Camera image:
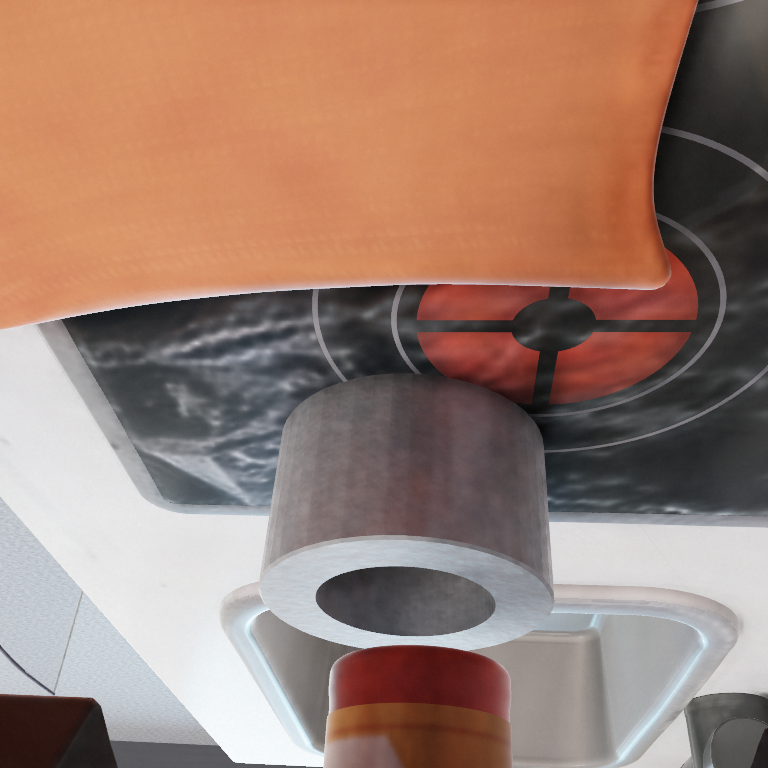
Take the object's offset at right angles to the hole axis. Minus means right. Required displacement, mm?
3 mm

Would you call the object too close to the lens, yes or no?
Yes

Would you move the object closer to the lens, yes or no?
No

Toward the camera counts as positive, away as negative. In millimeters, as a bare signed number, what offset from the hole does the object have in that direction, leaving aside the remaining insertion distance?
4

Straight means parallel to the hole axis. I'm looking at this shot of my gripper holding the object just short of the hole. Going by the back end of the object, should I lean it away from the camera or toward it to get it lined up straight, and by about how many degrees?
Toward the camera, 3°

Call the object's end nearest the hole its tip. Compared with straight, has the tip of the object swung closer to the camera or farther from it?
closer

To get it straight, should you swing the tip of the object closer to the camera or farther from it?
farther
